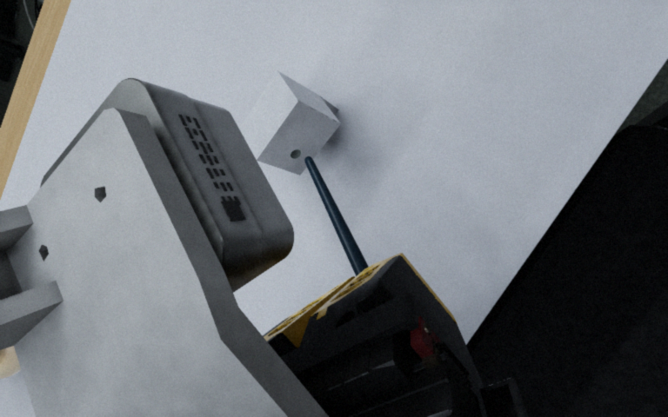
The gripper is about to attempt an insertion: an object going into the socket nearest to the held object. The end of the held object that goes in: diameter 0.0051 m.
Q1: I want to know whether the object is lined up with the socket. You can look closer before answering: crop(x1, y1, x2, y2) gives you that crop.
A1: crop(250, 120, 350, 220)
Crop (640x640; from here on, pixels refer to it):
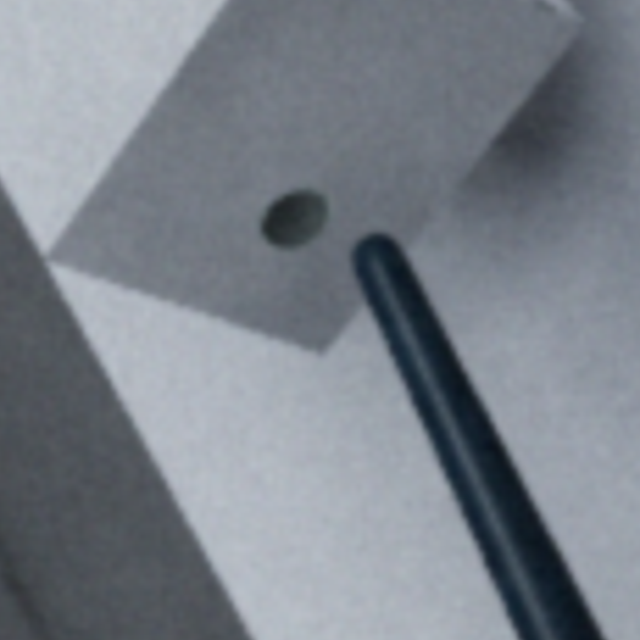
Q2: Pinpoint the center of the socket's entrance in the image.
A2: (295, 219)
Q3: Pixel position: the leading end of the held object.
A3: (368, 240)
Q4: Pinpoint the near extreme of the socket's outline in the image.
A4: (281, 197)
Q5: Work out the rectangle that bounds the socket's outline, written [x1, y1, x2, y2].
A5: [261, 190, 328, 248]
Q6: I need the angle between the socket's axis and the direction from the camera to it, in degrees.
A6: 45°
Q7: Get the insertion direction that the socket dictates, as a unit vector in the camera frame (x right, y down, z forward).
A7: [-0.43, -0.70, 0.57]
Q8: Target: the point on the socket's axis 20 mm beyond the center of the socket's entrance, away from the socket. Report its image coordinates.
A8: (384, 369)
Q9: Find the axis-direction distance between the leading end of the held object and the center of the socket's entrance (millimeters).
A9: 9 mm
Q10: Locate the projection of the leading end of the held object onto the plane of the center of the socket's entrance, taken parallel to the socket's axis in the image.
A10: (327, 174)
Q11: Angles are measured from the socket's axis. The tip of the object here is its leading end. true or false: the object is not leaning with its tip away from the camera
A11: true
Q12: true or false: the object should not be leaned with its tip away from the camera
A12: false
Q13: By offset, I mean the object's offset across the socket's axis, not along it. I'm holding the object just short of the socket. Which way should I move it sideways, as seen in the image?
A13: Left.
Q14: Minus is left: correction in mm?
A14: -4 mm
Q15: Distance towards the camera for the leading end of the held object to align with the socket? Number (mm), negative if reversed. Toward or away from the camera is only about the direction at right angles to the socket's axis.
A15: -3
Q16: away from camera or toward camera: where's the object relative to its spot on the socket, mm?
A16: toward camera, 3 mm
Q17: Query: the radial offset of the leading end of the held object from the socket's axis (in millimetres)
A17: 5 mm
